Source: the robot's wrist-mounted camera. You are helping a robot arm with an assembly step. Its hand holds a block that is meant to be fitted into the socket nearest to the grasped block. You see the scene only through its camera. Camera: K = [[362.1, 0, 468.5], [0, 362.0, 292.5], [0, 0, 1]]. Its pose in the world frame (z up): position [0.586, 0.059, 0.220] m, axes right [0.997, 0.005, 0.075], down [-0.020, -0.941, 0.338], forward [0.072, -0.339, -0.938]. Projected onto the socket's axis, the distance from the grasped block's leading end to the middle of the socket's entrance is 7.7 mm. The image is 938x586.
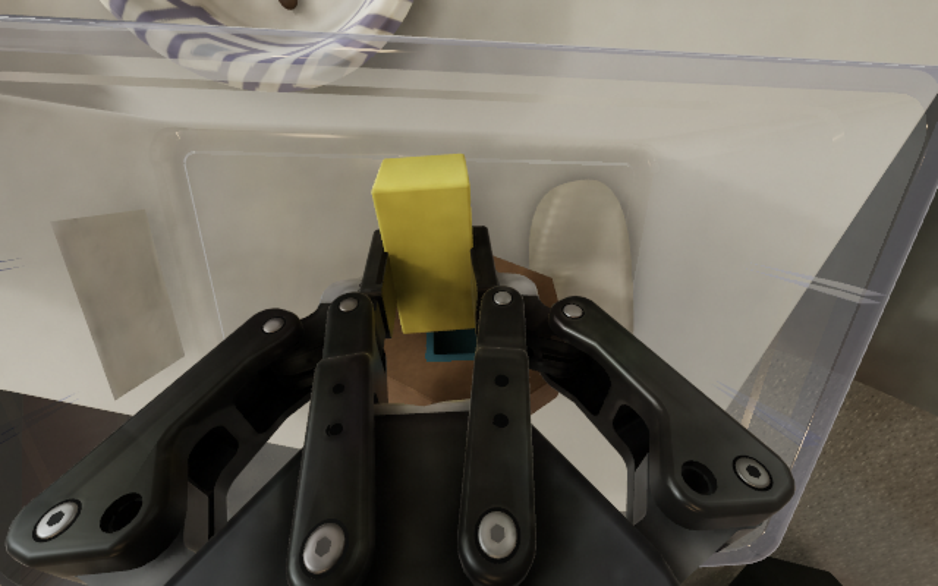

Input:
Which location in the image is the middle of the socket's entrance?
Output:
(472, 318)
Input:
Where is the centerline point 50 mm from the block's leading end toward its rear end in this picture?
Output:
(425, 198)
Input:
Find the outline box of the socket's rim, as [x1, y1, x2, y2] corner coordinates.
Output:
[433, 288, 516, 354]
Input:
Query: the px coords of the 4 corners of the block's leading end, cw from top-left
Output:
(407, 290), (471, 285), (477, 329), (402, 335)
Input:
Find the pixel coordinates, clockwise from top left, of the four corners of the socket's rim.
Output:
(433, 289), (506, 288), (516, 352), (433, 354)
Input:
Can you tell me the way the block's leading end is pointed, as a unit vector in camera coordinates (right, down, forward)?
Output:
[0.05, 0.78, 0.62]
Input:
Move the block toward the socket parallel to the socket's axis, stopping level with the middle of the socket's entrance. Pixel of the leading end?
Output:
(440, 318)
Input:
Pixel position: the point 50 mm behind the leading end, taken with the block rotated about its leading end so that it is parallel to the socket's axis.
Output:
(437, 216)
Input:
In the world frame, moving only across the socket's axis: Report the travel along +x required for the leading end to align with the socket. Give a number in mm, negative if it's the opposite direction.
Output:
14.5
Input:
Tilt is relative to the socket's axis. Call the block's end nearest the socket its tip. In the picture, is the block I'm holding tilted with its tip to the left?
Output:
No
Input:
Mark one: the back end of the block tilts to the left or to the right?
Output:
left
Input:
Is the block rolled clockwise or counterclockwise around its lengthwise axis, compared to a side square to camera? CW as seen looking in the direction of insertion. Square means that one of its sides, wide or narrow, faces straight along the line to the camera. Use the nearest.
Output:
Clockwise
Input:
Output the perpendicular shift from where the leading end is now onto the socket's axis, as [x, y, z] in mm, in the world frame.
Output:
[14.5, -0.4, 0.6]
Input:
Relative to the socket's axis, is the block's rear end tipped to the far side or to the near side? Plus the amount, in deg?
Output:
Far side, 13 degrees
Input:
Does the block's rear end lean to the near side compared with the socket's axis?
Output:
No
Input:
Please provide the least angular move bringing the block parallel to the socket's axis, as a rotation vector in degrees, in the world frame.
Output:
[13, 2, -4]
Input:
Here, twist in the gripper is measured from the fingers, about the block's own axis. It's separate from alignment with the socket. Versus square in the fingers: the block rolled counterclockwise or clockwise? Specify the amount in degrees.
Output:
Counterclockwise, 1 degree
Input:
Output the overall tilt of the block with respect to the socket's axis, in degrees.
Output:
14 degrees
